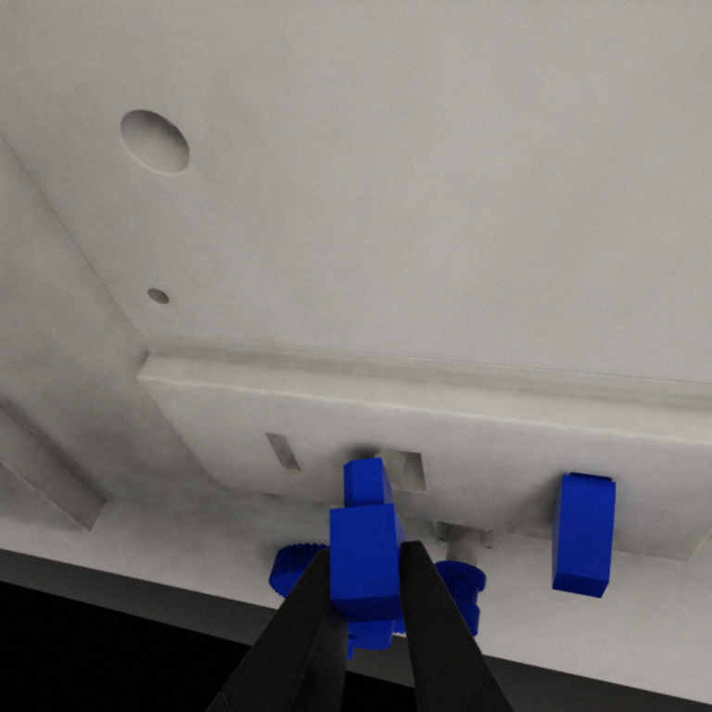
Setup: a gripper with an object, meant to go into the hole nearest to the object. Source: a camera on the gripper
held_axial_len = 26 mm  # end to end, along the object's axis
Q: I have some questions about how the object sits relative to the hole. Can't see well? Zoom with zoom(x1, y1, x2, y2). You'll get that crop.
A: zoom(200, 360, 480, 640)
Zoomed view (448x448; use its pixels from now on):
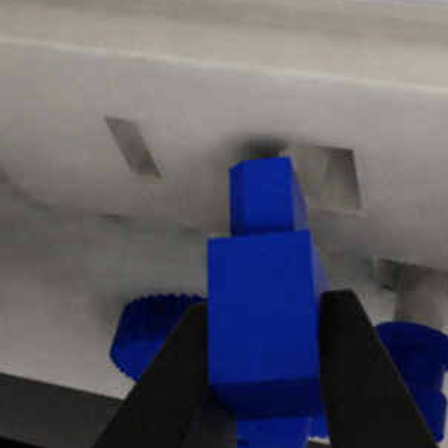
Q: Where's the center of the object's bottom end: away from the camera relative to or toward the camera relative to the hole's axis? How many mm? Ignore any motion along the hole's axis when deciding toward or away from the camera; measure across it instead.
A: Toward, 4.3 mm
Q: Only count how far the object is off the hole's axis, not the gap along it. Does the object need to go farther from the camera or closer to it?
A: Farther from the camera, by 4.3 mm.
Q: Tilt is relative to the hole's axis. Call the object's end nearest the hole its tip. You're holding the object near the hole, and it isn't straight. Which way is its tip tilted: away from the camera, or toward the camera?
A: toward
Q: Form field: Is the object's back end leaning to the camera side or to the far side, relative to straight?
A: The back end leans 1.6° to the far side.
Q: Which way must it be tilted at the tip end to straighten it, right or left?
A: right
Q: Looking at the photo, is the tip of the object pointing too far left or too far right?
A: It's pointing too far left.
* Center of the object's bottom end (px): (268, 185)
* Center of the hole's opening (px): (320, 179)
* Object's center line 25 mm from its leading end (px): (277, 388)
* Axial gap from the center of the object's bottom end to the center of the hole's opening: 4.6 mm
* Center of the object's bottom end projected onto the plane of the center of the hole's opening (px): (276, 153)
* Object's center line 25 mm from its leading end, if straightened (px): (219, 380)
